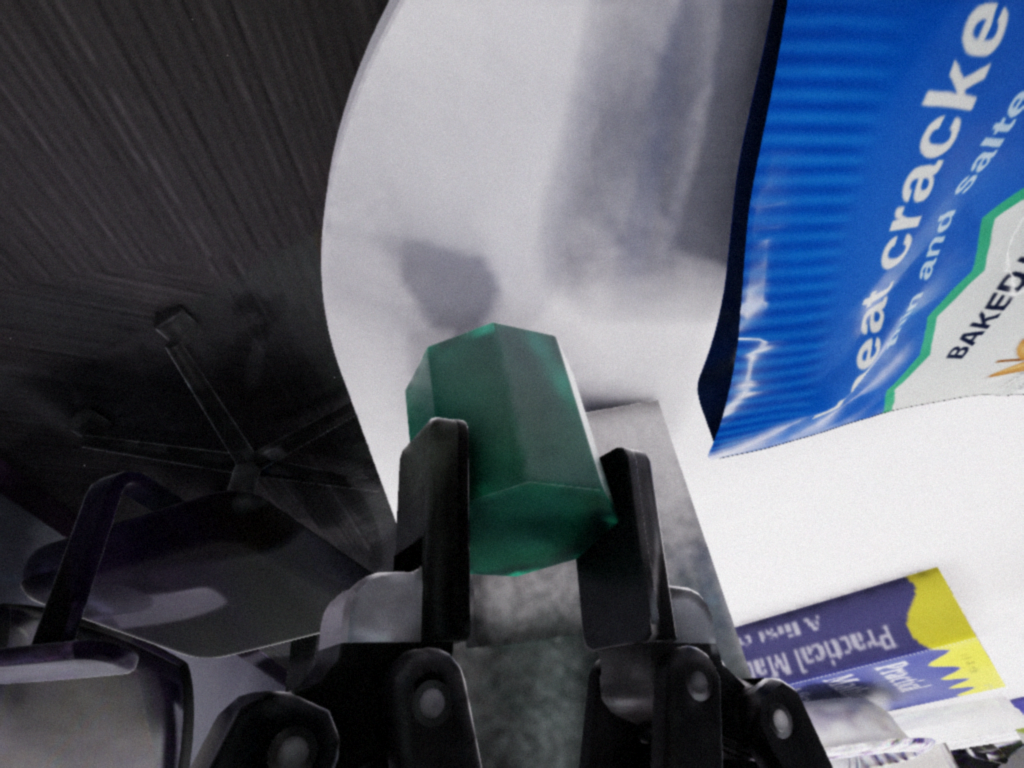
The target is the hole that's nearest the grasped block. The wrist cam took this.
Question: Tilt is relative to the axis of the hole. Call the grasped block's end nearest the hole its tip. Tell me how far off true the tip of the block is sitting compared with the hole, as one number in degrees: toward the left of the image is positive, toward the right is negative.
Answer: -12°
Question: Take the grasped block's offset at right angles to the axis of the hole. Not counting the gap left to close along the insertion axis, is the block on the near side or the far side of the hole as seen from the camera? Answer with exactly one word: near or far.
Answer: far
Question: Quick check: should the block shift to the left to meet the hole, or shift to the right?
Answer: It should shift to the left.
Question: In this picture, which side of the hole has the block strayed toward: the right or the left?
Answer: It has strayed toward the right.
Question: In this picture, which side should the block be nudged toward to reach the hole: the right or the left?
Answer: It should be nudged toward the left.
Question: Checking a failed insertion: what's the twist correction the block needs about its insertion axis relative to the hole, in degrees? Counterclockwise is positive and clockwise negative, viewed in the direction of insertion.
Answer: -3°
